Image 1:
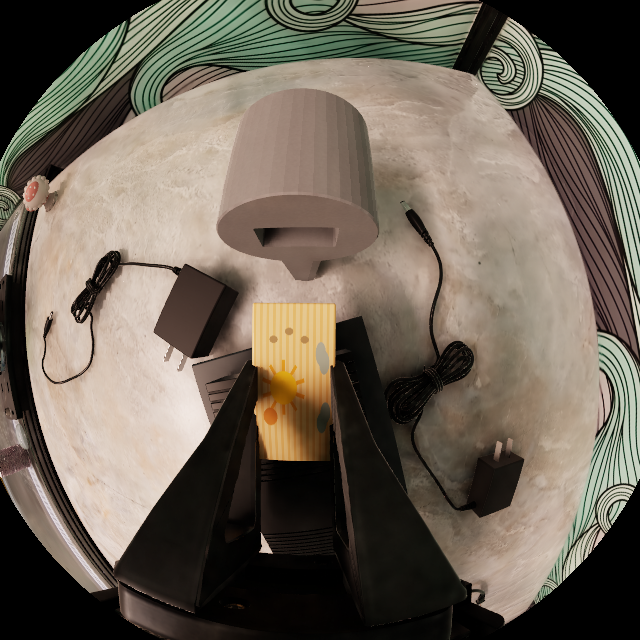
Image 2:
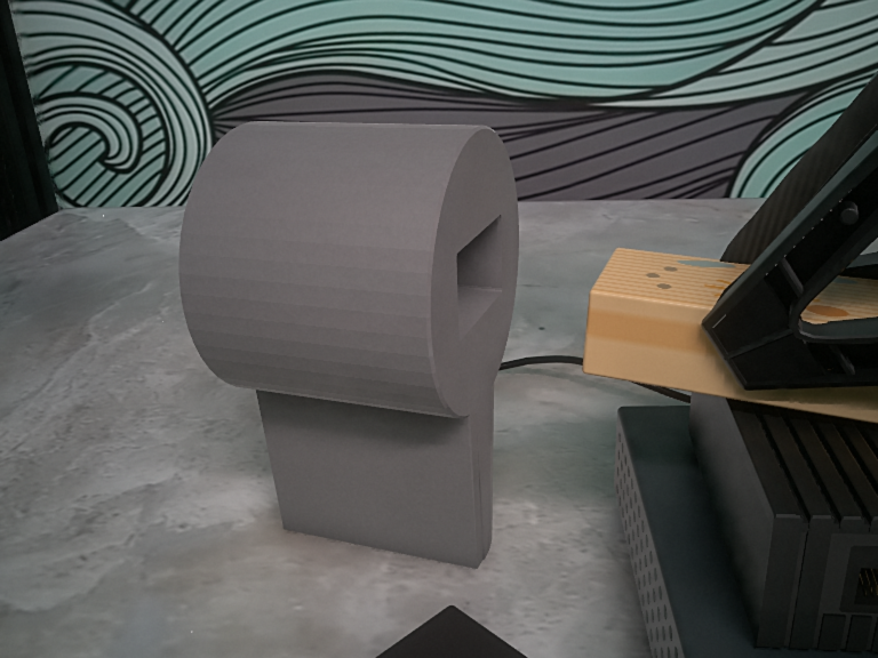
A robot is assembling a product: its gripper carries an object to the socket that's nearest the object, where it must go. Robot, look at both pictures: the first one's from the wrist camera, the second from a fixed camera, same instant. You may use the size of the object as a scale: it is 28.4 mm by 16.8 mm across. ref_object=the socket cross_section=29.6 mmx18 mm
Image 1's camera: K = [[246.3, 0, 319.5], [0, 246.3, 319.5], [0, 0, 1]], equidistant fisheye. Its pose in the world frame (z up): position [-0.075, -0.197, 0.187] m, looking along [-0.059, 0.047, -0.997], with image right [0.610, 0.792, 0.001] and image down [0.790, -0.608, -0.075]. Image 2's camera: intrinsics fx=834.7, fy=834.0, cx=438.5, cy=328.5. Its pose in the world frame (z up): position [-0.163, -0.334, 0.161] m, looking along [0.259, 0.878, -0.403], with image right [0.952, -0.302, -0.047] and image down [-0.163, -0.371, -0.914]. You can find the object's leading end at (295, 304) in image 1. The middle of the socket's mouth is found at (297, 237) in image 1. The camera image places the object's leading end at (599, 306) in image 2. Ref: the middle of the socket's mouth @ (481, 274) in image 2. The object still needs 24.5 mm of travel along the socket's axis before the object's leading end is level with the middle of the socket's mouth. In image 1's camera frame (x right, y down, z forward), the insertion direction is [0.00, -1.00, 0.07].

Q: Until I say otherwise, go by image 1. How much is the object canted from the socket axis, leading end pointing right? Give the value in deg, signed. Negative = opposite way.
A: 0
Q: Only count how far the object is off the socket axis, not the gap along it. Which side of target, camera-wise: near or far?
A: Far.
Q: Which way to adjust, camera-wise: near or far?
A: Near.
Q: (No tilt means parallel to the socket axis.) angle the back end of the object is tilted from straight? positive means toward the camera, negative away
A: -3°
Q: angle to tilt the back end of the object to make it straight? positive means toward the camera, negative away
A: +3°
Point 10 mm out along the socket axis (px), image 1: (296, 263)
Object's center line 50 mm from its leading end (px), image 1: (295, 433)
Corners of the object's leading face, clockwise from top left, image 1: (252, 302), (336, 303), (332, 306), (262, 306)
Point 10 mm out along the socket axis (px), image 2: (528, 278)
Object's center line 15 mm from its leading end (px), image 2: (677, 318)
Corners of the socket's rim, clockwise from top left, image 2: (456, 254), (501, 213), (502, 291), (459, 342)
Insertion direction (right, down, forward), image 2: [-0.94, -0.10, 0.33]
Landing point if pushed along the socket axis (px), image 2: (481, 296)
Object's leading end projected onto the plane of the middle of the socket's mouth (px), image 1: (297, 242)
